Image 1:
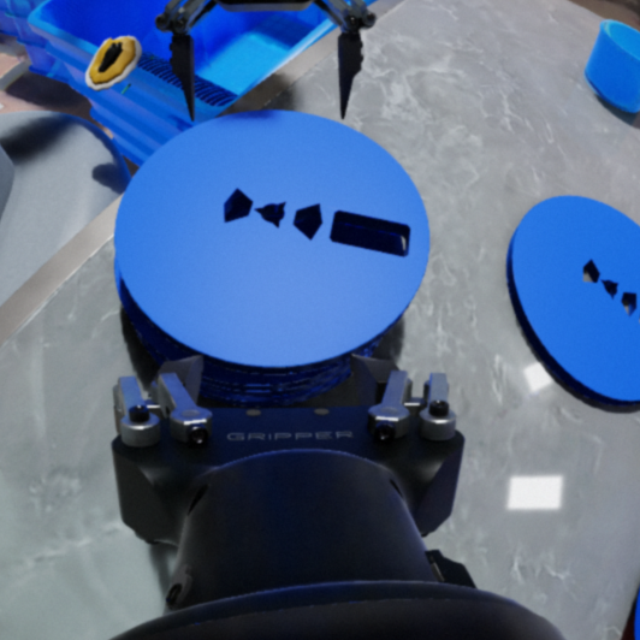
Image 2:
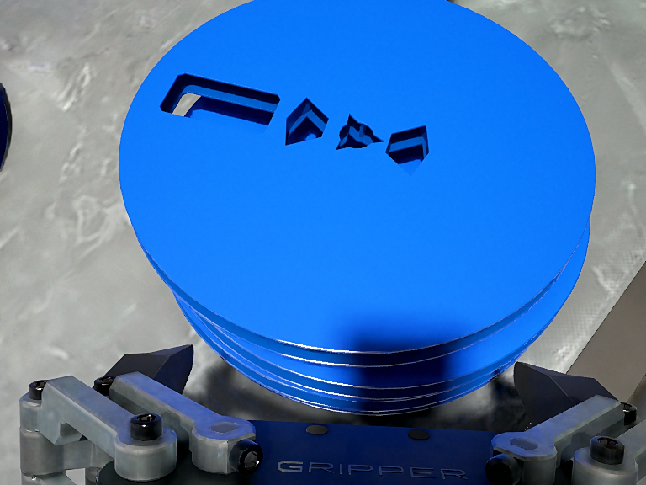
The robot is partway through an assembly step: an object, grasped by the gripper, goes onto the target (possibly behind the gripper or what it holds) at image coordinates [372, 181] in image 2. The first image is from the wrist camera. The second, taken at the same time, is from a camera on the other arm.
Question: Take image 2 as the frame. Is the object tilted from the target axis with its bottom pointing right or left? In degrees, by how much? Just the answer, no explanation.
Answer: Right, 0.4°
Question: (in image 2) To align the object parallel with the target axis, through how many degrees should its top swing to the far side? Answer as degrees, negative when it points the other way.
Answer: -0.5
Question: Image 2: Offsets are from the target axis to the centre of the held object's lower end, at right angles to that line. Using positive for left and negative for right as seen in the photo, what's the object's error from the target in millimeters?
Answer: +8 mm
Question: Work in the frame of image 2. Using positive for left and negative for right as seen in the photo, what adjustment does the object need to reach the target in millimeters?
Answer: -8 mm
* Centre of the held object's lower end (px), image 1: [272, 225]
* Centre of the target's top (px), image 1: [258, 242]
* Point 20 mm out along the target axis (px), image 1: [258, 222]
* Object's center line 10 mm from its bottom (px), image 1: [272, 214]
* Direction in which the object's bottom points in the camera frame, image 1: [0.03, 0.53, 0.85]
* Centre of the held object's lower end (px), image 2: [355, 154]
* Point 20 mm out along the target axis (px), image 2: [376, 150]
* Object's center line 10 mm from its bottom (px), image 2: [356, 137]
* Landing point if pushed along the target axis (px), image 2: [352, 181]
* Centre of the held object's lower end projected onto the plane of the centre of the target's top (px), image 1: [272, 242]
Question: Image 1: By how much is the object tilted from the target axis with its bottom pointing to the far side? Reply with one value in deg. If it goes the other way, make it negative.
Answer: +0.6
